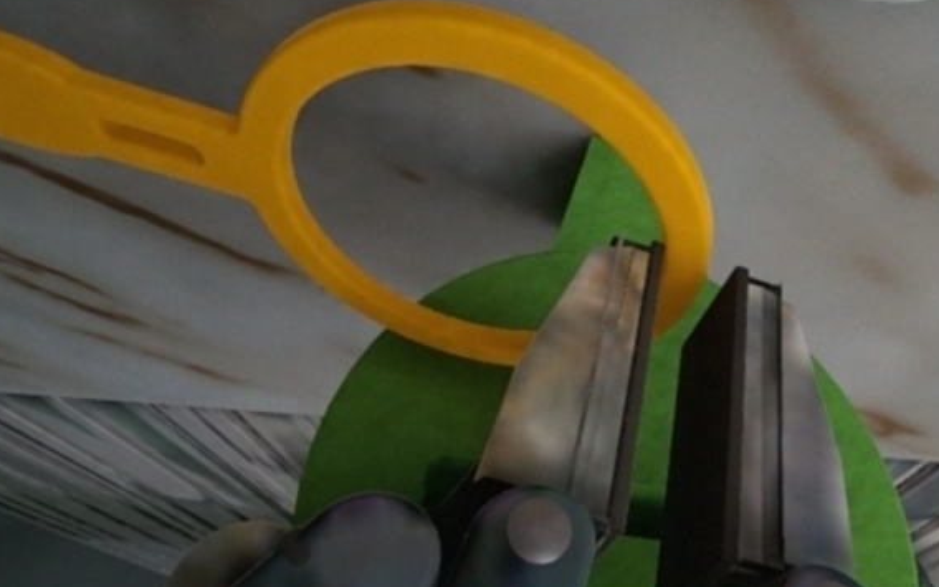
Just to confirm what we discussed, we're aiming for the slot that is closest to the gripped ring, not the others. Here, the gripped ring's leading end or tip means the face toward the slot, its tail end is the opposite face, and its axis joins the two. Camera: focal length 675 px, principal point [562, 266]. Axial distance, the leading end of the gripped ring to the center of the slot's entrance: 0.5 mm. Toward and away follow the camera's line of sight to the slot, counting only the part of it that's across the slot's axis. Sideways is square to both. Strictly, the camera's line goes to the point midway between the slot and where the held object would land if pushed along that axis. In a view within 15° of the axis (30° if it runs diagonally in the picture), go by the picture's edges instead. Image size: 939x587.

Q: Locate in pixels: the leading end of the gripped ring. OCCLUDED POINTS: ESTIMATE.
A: [454, 345]
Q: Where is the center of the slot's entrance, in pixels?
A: [627, 508]
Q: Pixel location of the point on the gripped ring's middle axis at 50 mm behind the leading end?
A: [489, 116]
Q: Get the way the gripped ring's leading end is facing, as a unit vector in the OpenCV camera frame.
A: [-0.20, 0.59, 0.78]
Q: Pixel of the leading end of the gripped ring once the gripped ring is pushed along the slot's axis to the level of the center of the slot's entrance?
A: [454, 347]
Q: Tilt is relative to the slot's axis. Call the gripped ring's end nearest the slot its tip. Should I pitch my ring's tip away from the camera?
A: Yes.
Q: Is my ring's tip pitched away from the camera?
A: No.
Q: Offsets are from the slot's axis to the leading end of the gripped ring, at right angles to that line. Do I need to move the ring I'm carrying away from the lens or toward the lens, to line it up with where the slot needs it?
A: I need to move it toward the lens.
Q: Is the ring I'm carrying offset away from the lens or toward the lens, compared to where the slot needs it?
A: It's offset away from the lens.
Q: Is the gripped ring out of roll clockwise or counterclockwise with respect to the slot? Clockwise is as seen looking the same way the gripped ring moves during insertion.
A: clockwise
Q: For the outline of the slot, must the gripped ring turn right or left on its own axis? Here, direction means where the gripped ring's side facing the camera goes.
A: right
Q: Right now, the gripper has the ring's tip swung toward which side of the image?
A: Right
